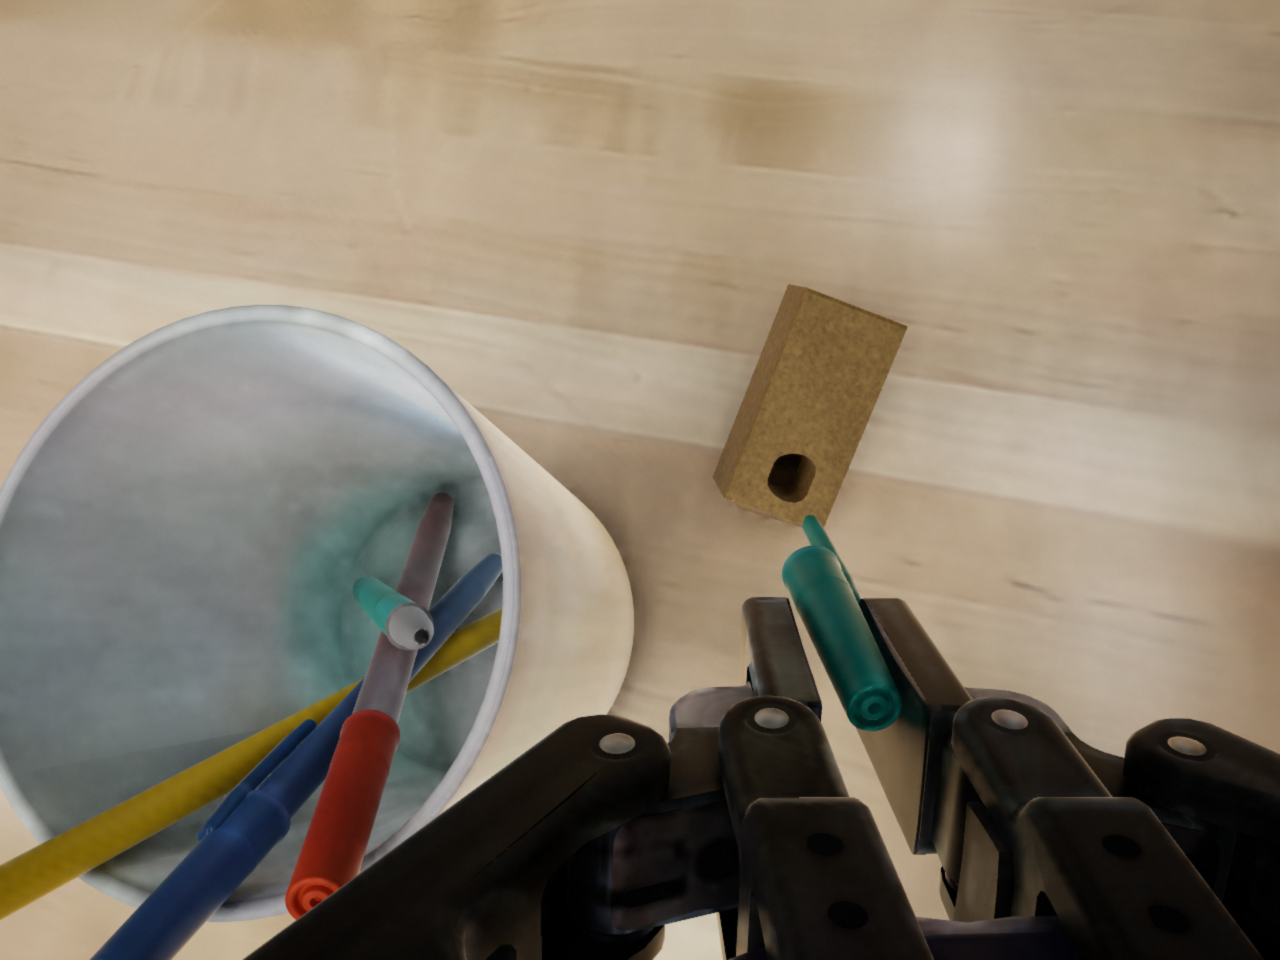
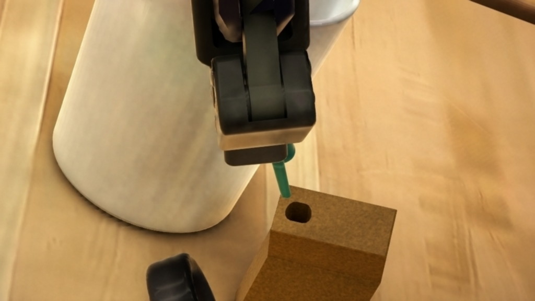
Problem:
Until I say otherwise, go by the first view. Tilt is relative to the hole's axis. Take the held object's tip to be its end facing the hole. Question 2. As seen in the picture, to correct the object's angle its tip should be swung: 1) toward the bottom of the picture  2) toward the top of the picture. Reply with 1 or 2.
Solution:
1
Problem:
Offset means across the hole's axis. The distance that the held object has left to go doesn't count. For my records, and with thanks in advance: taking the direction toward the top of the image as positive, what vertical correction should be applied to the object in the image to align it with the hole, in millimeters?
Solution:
+5.6 mm
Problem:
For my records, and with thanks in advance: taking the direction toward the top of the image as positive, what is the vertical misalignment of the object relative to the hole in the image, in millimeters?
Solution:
-5.6 mm
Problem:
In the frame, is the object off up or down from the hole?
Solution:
down
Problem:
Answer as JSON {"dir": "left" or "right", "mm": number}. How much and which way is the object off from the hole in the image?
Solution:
{"dir": "right", "mm": 0.9}
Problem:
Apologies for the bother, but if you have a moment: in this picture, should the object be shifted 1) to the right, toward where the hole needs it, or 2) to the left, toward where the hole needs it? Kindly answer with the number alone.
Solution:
2
